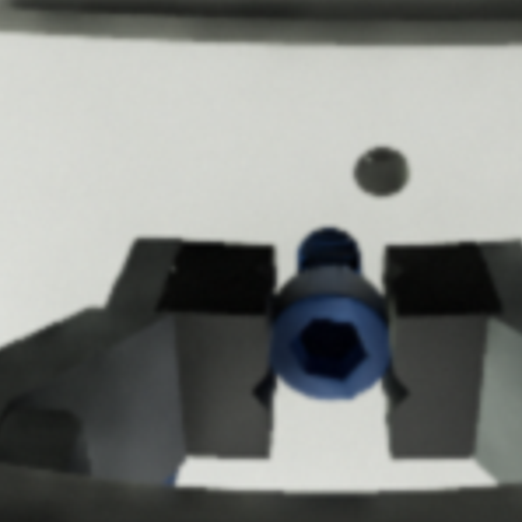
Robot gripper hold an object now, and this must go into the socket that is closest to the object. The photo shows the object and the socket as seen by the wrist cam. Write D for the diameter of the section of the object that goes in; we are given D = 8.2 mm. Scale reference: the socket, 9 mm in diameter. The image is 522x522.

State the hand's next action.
Swing the object's rear end 12° farther from the camera, pivoting on its leading end. Shift the object 7.8 mm right and 3.6 mm farther from the camera. Then push it straight in.
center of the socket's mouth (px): (382, 172)
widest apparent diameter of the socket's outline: 55 px
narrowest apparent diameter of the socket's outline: 48 px
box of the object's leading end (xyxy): [297, 226, 360, 283]
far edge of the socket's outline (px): (382, 196)
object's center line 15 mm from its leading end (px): (328, 299)
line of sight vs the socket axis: 27°
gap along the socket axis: 31.7 mm
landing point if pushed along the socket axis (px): (334, 153)
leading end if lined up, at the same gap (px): (389, 277)
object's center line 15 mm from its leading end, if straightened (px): (325, 321)
